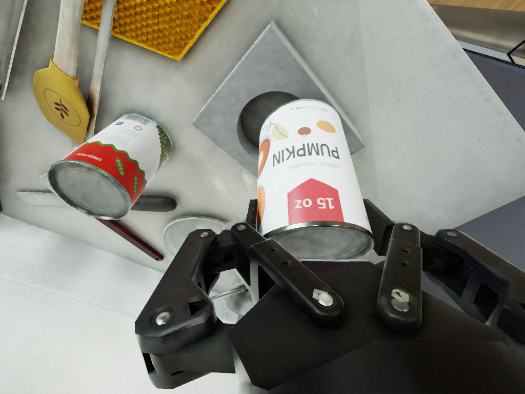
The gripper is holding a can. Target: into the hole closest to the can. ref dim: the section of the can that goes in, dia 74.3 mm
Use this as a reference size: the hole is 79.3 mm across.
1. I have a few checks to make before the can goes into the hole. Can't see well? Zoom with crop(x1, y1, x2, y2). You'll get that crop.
crop(150, 10, 440, 300)
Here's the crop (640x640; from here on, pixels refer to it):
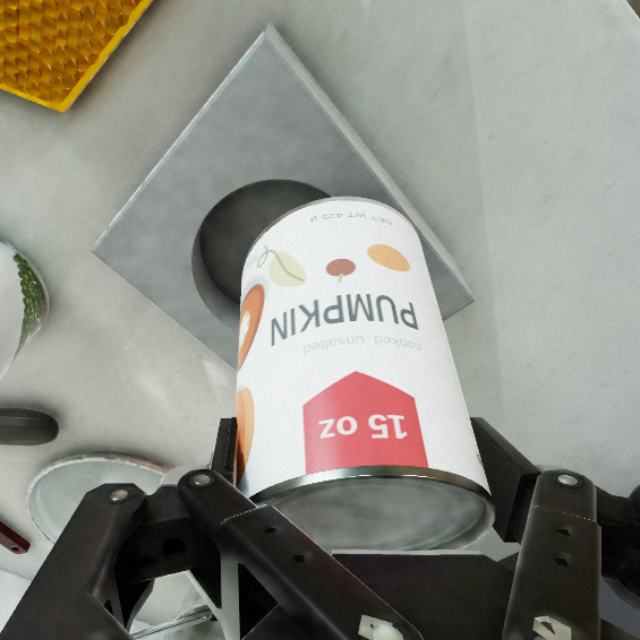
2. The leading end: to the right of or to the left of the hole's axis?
right
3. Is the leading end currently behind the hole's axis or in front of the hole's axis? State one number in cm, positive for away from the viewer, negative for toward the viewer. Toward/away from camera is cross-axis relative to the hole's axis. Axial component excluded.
-0.61
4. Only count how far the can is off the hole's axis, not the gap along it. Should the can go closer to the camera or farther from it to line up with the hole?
Farther
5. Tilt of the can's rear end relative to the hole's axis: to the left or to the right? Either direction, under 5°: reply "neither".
neither
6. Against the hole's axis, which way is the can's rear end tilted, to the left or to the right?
right
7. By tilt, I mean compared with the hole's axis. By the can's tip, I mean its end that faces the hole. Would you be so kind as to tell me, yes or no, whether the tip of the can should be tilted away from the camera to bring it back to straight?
Yes
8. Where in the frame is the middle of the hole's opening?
(275, 268)
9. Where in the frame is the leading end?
(329, 276)
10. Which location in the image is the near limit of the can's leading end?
(335, 193)
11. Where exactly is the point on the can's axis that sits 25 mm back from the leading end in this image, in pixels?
(334, 319)
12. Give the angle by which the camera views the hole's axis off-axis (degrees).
26
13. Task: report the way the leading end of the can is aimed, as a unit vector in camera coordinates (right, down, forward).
[0.02, -0.82, 0.57]
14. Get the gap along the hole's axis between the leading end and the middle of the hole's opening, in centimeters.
2.21
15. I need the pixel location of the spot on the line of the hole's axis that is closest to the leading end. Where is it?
(273, 291)
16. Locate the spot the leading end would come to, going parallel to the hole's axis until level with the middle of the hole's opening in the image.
(327, 254)
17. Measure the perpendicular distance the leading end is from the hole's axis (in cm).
2.45
